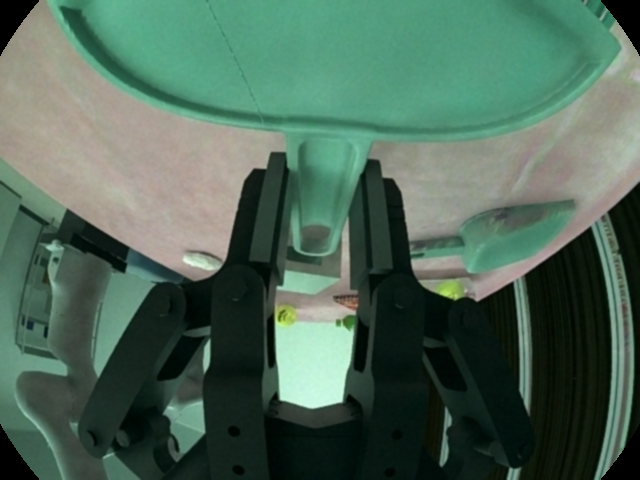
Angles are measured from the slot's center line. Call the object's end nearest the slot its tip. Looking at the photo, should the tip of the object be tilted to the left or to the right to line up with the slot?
To the left.
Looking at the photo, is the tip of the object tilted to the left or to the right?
To the right.
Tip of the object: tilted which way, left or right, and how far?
15° to the right
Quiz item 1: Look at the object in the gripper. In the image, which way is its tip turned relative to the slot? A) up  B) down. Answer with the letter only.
B
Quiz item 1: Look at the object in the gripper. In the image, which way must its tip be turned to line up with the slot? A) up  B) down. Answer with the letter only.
A
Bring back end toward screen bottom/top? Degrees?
Toward screen bottom, 2°
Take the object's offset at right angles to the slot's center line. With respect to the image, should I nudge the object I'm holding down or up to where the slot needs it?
up
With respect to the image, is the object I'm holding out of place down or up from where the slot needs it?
down
